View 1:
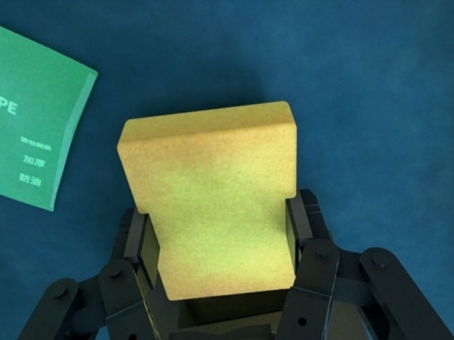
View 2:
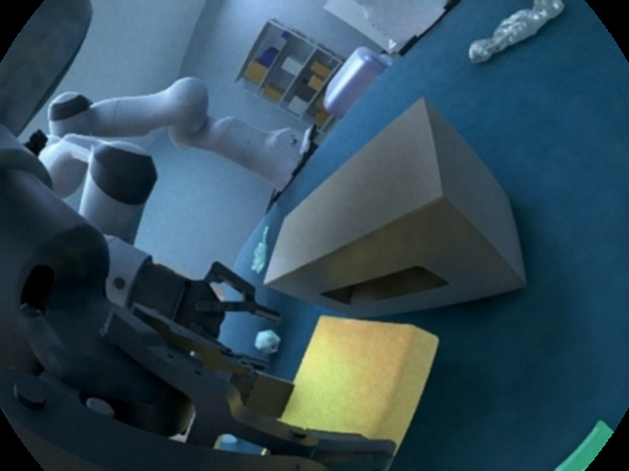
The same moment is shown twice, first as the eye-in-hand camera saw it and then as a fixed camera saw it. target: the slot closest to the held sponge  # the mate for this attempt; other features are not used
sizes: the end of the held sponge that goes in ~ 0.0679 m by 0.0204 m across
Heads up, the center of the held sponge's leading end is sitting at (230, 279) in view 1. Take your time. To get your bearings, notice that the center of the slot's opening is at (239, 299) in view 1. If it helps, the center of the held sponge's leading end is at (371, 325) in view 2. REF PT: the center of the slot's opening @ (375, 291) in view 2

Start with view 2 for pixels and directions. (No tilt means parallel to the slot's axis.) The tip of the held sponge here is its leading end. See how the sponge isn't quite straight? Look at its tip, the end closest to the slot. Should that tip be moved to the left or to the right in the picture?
Left

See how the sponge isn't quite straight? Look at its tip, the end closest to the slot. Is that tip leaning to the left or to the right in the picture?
Right

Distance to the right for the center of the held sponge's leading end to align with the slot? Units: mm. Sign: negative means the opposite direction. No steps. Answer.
0

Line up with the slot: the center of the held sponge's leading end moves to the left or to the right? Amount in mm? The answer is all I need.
0 mm

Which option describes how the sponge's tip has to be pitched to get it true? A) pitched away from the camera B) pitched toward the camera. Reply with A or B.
A
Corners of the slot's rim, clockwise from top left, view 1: (180, 293), (298, 270), (306, 306), (176, 329)
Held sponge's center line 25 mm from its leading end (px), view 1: (225, 249)
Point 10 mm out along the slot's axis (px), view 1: (234, 288)
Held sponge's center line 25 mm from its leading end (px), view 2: (353, 374)
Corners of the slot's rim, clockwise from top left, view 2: (317, 293), (418, 264), (451, 284), (349, 305)
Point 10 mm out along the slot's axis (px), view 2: (372, 310)
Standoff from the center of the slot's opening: 17 mm
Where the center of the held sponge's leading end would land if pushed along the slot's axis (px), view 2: (376, 291)
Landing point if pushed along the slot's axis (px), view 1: (238, 299)

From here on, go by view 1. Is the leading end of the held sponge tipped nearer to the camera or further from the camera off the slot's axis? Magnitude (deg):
Further, 7°

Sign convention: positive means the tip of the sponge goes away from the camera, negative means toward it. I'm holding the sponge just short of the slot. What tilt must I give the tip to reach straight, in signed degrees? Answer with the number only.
-7
